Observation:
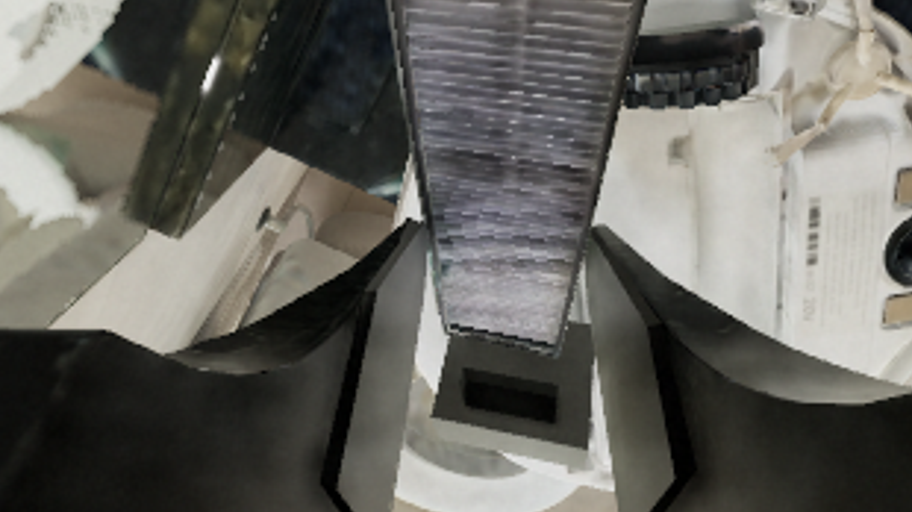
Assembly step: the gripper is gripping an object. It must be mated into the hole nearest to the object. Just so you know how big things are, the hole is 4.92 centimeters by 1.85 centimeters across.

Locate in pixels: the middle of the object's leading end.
(497, 328)
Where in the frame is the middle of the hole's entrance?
(507, 394)
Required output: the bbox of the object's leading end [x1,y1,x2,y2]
[438, 298, 561, 357]
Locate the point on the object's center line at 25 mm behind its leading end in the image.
(498, 295)
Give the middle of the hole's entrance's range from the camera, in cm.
30.9 cm
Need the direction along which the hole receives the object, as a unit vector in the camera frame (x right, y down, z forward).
[0.10, 0.67, 0.73]
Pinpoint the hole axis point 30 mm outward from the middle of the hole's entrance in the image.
(504, 373)
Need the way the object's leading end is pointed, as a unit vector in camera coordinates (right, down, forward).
[0.04, 0.67, 0.74]
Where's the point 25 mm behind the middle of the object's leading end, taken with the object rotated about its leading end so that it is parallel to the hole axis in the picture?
(493, 295)
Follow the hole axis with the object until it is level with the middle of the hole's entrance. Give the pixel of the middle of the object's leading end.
(507, 416)
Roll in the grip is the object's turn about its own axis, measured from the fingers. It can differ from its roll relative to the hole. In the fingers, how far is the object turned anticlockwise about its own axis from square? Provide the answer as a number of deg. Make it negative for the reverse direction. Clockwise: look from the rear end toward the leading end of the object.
-10
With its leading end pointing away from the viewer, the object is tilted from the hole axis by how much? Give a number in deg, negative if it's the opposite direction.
0
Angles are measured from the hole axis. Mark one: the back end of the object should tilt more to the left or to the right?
left
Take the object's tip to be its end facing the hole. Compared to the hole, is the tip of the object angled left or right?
Left.
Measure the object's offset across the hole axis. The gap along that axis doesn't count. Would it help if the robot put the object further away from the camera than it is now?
Yes
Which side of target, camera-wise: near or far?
Near.
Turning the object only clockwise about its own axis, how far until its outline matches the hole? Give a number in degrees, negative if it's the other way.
-1
